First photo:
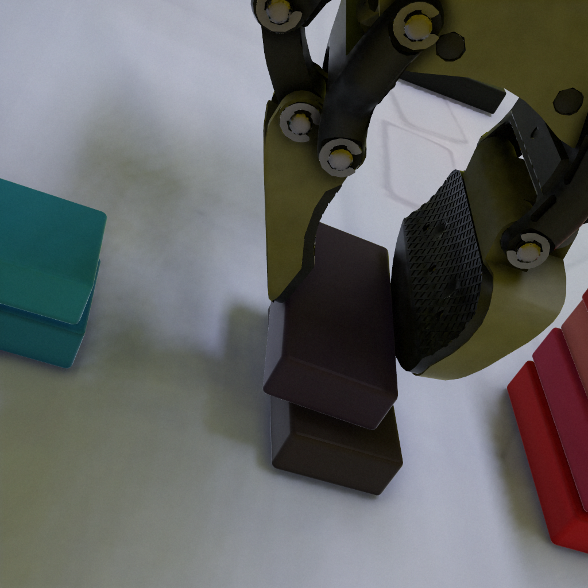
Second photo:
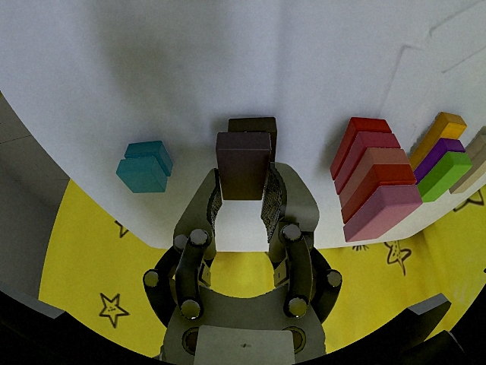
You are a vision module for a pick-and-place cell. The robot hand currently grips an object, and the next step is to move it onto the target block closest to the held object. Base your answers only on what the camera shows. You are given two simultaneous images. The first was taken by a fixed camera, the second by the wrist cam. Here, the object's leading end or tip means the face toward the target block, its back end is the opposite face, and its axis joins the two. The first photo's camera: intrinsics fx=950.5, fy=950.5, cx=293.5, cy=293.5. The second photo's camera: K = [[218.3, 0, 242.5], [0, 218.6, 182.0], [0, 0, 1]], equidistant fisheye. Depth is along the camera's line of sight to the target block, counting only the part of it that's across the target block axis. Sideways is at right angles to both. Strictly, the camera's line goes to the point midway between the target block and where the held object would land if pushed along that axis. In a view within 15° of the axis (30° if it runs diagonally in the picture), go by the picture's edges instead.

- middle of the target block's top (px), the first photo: (340, 363)
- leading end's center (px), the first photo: (320, 331)
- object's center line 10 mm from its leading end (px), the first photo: (337, 303)
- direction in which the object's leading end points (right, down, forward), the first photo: [-0.40, 0.71, 0.58]
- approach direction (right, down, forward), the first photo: [-0.40, 0.73, 0.56]
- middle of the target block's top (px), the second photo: (253, 162)
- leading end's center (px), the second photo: (242, 163)
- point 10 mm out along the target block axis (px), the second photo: (254, 174)
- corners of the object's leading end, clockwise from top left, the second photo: (216, 131), (270, 131), (261, 186), (223, 186)
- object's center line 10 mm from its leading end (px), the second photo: (242, 176)
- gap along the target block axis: 4.1 mm
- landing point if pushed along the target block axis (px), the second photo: (242, 158)
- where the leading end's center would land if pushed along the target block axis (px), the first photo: (314, 342)

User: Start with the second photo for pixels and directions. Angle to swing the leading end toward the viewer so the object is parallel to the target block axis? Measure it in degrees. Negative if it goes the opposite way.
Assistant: -1

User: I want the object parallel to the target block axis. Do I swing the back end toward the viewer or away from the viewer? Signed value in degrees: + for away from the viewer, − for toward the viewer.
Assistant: -1

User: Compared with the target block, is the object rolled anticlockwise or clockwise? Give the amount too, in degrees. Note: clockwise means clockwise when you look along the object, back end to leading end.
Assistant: clockwise, 4 deg

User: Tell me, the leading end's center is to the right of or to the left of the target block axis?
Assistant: left

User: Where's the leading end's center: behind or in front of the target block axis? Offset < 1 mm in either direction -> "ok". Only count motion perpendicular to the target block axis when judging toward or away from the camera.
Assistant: in front

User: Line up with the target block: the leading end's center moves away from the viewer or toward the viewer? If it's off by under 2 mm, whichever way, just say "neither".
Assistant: away

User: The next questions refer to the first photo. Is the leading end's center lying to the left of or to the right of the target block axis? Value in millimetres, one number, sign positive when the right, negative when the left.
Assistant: -8.5

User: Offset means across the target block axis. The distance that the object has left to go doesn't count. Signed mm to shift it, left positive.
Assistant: -8.5 mm

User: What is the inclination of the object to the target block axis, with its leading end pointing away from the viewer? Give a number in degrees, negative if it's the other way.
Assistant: 1
